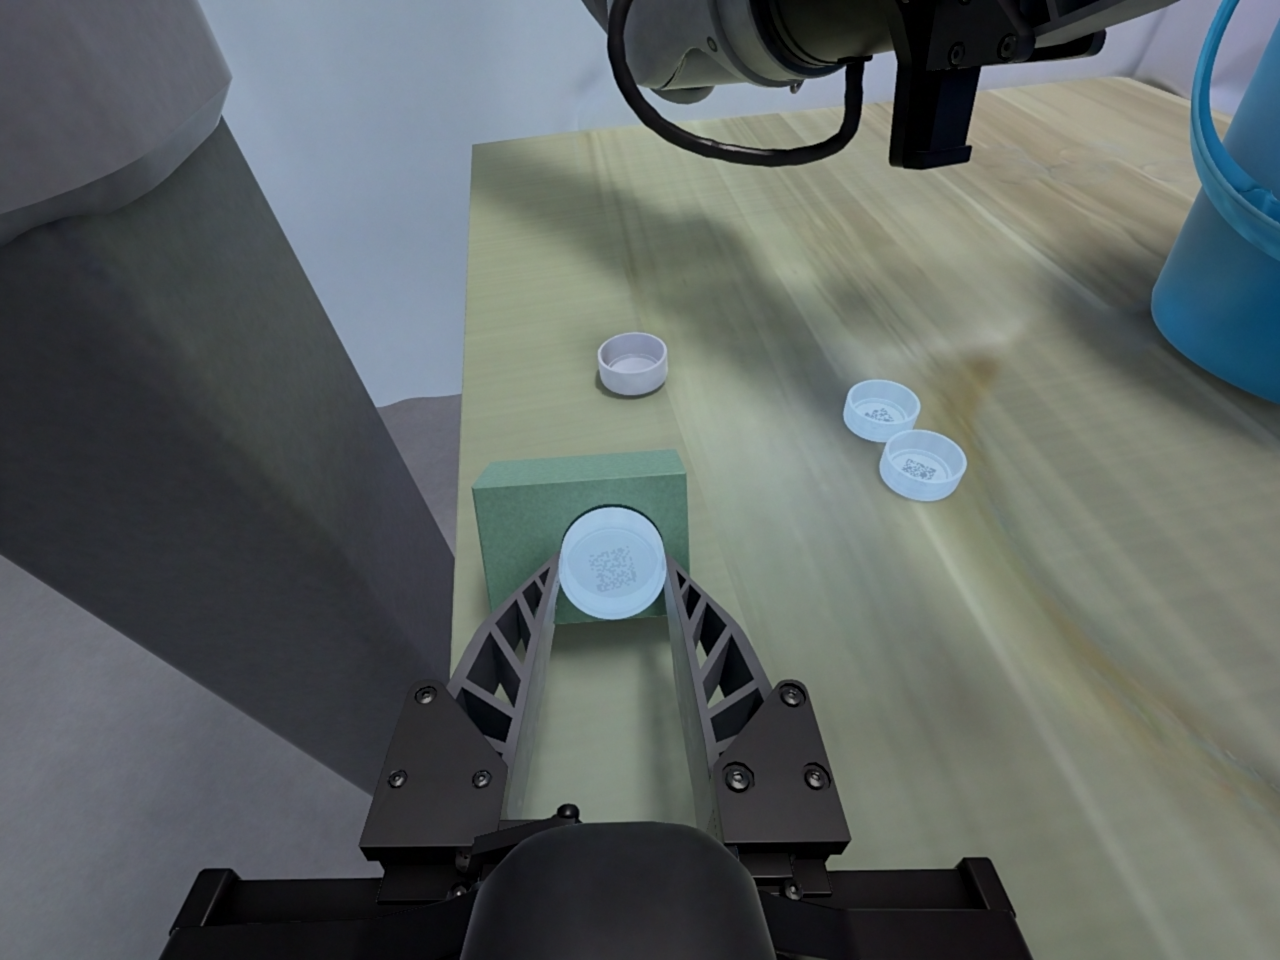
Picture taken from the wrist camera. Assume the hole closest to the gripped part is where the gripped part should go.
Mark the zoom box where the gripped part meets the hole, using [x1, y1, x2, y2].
[510, 400, 720, 610]
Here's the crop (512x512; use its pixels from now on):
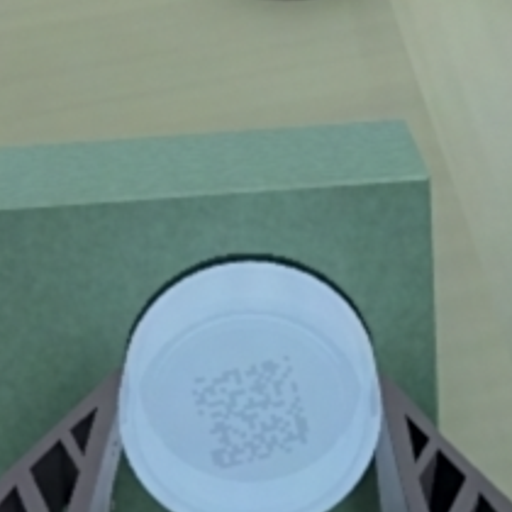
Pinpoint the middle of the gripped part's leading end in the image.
(250, 379)
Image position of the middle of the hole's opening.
(249, 371)
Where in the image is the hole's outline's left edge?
(122, 373)
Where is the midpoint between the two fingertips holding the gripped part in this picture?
(251, 382)
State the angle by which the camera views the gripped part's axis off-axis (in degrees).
23.5°
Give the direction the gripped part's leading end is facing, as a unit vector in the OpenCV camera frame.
[-0.04, -0.28, 0.96]
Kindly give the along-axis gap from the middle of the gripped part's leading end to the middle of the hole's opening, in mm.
2.2 mm
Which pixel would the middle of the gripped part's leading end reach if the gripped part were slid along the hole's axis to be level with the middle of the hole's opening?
(250, 372)
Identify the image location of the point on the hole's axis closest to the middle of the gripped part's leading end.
(249, 378)
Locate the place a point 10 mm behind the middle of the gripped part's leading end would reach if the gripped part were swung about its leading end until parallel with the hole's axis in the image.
(250, 413)
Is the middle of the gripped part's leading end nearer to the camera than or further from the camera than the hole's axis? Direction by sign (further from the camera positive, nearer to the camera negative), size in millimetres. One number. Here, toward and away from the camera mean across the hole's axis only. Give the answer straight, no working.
0.1
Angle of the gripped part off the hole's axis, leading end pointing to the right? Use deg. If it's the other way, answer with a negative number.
0.4
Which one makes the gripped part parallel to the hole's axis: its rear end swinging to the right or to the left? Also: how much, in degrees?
Right, 0.4°
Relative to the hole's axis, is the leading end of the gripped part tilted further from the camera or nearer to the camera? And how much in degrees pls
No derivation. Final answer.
Further, 0.7°
